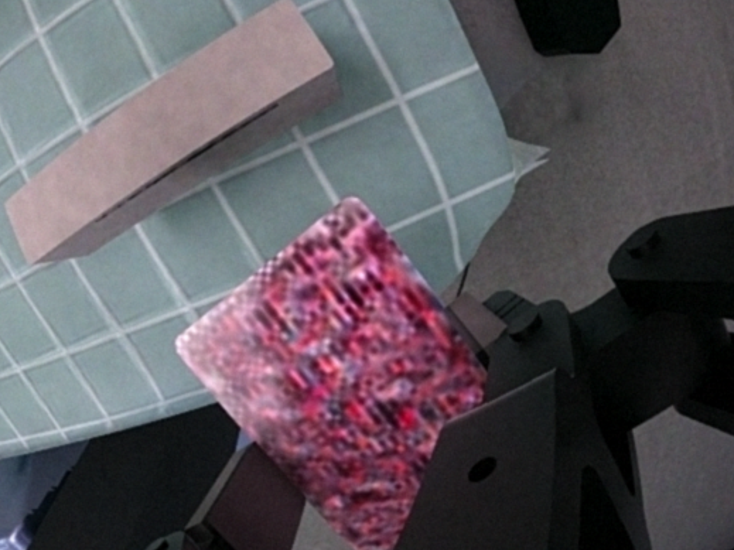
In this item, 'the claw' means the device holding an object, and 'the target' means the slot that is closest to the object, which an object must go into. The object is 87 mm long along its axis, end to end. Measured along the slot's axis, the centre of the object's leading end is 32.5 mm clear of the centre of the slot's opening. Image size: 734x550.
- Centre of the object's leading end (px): (255, 272)
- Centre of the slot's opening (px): (179, 166)
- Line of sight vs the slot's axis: 73°
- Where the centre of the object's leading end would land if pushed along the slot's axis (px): (191, 150)
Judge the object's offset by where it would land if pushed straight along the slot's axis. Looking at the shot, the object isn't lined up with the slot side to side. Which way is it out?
Right
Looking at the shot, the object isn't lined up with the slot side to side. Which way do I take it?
Left
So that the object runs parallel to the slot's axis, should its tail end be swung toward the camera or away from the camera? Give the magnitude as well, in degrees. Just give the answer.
0°
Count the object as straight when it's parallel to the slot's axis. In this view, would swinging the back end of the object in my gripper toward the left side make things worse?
No
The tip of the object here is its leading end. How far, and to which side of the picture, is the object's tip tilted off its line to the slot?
12° to the left
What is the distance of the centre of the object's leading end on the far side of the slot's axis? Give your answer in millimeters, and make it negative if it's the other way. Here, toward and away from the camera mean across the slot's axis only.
-7.3
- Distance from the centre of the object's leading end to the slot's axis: 8.5 mm
